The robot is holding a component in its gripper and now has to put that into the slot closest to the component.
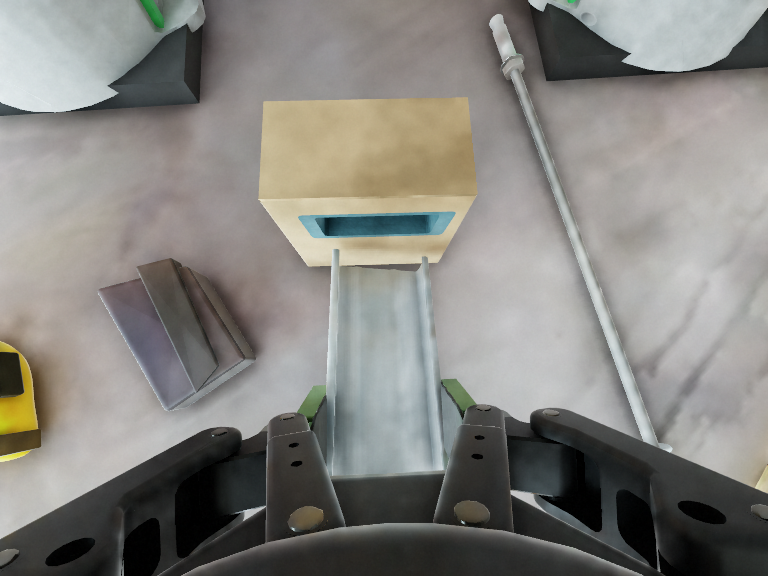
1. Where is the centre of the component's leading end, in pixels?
(378, 261)
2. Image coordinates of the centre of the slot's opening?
(377, 226)
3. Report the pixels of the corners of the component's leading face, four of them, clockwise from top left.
(332, 248), (428, 256), (419, 272), (330, 265)
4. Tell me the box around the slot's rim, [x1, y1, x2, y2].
[314, 214, 439, 236]
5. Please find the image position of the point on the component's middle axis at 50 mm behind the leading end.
(381, 355)
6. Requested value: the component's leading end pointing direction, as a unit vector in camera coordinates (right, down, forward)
[-0.03, -0.89, 0.45]
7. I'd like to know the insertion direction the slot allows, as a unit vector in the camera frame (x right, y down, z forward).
[-0.03, -0.98, 0.22]
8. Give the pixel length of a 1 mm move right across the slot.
2.2
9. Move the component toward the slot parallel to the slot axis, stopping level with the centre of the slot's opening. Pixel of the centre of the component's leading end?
(378, 244)
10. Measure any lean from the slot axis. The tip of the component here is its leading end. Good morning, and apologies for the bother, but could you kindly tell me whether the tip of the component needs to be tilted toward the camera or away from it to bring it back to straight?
Toward
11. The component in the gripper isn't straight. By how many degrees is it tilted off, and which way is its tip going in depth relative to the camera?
14°, tip away from the camera
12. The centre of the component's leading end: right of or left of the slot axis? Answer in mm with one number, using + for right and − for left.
0
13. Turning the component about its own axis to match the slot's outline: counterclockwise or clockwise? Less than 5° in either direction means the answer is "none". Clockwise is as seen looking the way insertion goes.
Counterclockwise
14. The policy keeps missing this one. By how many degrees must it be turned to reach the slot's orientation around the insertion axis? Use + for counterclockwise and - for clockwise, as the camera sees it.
11°
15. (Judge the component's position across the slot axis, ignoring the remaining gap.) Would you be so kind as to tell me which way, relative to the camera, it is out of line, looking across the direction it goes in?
Away from the camera
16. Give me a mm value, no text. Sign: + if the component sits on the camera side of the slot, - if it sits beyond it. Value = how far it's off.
-24
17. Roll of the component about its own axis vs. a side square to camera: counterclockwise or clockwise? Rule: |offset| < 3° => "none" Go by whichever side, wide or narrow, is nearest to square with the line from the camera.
Clockwise
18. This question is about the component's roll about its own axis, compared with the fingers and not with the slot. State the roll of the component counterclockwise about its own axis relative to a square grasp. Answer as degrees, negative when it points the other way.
-12
